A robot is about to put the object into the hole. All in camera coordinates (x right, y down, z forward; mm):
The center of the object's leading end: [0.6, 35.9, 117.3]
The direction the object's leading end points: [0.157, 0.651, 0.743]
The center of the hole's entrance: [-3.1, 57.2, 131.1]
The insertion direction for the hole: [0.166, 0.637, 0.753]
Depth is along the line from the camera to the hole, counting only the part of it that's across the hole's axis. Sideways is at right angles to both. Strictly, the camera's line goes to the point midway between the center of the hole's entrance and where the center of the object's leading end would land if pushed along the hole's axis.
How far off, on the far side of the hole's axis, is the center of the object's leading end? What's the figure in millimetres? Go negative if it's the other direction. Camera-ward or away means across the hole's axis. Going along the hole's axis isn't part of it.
3.2
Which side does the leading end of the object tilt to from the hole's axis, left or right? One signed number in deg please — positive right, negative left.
-1
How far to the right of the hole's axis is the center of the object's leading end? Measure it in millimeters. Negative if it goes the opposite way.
10.1
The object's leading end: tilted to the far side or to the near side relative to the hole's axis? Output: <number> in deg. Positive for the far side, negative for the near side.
-1
